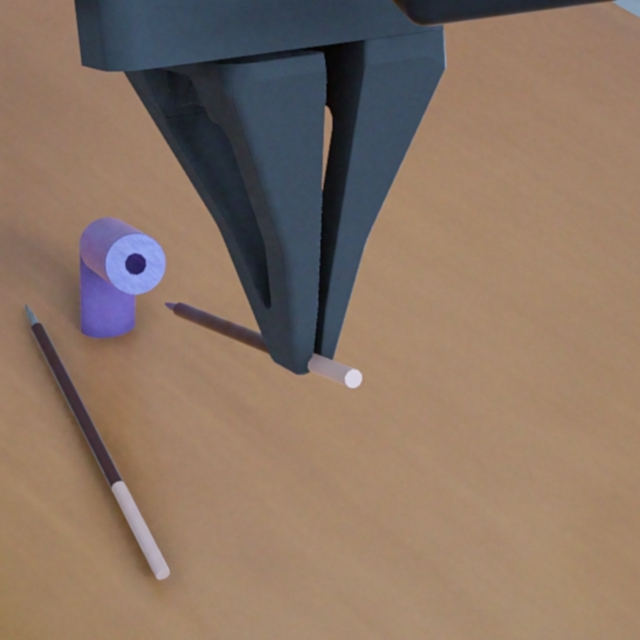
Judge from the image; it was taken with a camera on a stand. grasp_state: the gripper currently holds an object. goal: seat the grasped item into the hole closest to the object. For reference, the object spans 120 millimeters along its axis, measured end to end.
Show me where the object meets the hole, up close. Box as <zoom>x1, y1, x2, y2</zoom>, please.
<zoom>90, 240, 230, 380</zoom>
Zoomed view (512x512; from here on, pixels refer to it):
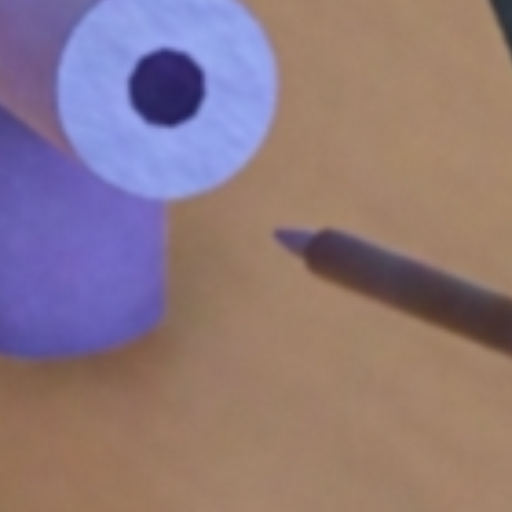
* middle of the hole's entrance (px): (167, 88)
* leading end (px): (275, 233)
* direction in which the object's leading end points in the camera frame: [-0.41, -0.14, 0.90]

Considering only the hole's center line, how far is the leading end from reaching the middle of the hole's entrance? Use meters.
Can't tell exactly when looking along the axis: about 0.0120 to 0.0610 m. A side view would help.
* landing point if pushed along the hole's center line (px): (225, 198)
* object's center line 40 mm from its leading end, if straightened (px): (401, 322)
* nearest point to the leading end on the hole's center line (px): (214, 119)

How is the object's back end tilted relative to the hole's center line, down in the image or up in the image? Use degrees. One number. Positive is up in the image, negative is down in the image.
+0.9

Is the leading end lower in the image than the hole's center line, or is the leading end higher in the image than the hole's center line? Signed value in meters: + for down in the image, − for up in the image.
+0.0087

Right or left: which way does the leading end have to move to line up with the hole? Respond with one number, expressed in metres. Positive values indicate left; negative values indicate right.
+0.0044

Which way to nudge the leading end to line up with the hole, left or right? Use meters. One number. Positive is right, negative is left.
-0.0044

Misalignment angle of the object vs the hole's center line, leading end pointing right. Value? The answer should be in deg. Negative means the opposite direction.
-6.6
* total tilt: 6.6°
